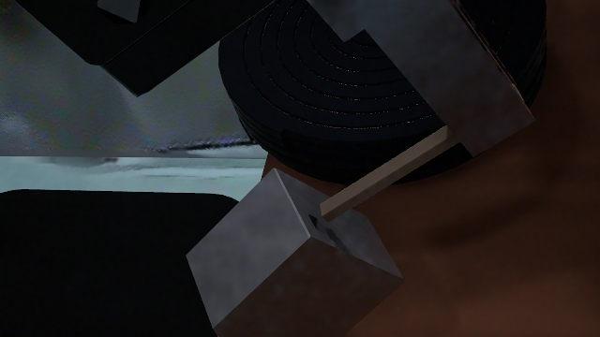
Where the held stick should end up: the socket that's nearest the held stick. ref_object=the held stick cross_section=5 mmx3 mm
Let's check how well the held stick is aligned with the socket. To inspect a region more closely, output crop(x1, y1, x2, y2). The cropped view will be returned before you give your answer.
crop(310, 100, 450, 240)
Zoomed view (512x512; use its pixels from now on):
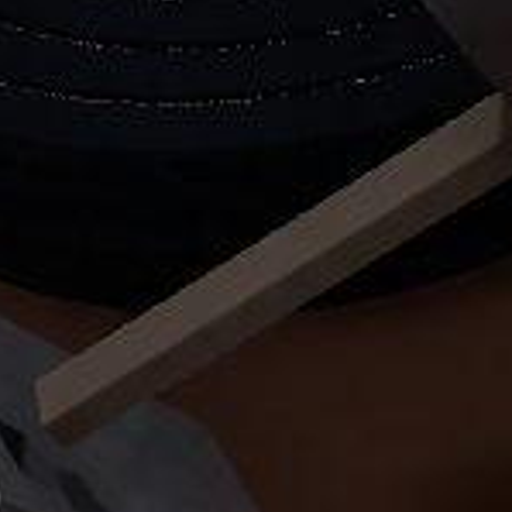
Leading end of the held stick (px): [51, 415]
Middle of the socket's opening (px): [23, 454]
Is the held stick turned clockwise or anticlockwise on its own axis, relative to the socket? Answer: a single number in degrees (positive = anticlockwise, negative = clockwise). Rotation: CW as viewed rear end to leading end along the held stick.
-13
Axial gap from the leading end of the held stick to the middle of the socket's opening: 0.002 m
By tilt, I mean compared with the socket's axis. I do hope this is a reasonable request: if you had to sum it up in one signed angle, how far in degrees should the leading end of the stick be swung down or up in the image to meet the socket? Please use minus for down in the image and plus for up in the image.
-11°
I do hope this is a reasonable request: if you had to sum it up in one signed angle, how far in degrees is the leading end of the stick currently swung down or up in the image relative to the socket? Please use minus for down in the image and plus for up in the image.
+11°
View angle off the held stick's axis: 70 degrees
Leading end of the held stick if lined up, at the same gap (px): [45, 433]
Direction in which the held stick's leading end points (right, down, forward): [-0.79, 0.51, 0.34]
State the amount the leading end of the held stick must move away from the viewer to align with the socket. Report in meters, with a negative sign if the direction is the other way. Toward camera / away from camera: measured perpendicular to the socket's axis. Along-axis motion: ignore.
-0.004
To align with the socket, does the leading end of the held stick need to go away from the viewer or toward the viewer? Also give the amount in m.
Toward, 0.004 m
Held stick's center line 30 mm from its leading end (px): [413, 190]
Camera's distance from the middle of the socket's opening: 20.8 cm
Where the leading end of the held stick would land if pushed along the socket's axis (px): [29, 436]
